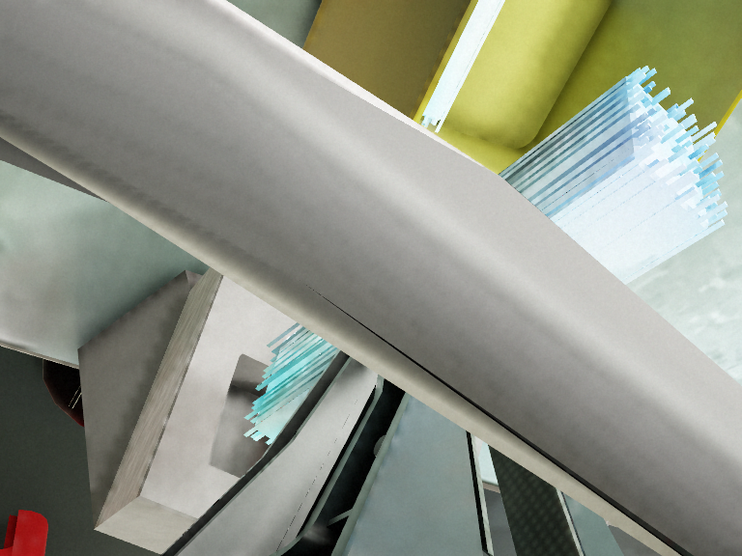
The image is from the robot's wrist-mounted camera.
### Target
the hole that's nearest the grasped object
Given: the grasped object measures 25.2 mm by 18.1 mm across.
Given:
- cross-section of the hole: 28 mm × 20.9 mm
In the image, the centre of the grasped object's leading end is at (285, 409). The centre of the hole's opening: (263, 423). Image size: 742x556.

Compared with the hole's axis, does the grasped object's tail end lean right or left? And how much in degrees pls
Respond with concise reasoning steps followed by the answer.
Leading end at (285, 409)
50 mm back along its center line: (452, 293)
If it were straight, that would be at (412, 320)
The difference has a component of 47.7 px right
At about 5.06 px/mm, that's 47.7 / 5.06 = 9.4 mm
Its tail end leans asin(9.4 / 50) = 11° that way, so its leading end points left
Answer: 11° right

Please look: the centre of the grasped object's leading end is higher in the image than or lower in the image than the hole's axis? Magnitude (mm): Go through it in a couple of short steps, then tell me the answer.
Leading end at (285, 409), hole at (263, 423)
Gap along the axis ≈ 18.2 mm
Pushed straight in, it lands at (251, 433)
Its miss has a component of 11.4 px down in the image
Scale that way ≈ 4.25 px/mm
Offset = 11.4 / 4.25 = 2.7 mm
Answer: 2.7 mm lower

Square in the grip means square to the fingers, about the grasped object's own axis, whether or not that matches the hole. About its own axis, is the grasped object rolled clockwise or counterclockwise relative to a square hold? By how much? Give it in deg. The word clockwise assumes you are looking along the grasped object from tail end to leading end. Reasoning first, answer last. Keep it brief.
Across its leading end, its midline runs from (251, 386) to (318, 431)
Square in the fingers, that would run from (251, 387) to (318, 430)
So it's rolled about 1° clockwise
Answer: 1° clockwise

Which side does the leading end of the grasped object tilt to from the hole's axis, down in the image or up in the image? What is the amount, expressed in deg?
9° down

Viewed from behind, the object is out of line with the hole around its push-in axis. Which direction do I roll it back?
Counterclockwise

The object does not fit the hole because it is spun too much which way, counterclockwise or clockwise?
clockwise

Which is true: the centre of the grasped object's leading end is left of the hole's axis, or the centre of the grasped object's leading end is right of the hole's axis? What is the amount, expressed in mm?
2.7 mm left

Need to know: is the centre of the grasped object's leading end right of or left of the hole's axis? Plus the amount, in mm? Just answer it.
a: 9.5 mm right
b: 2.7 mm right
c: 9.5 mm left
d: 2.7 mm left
d

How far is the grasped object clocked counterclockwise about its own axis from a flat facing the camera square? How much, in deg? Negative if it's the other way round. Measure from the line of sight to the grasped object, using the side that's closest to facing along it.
30

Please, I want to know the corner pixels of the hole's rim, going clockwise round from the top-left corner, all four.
(240, 352), (317, 388), (287, 498), (202, 462)

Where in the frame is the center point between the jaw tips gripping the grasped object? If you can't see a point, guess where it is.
(448, 321)

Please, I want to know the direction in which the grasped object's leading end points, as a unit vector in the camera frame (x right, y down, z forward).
[-0.64, 0.50, 0.58]

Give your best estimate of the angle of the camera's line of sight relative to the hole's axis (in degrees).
29

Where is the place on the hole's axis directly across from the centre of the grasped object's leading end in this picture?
(297, 399)
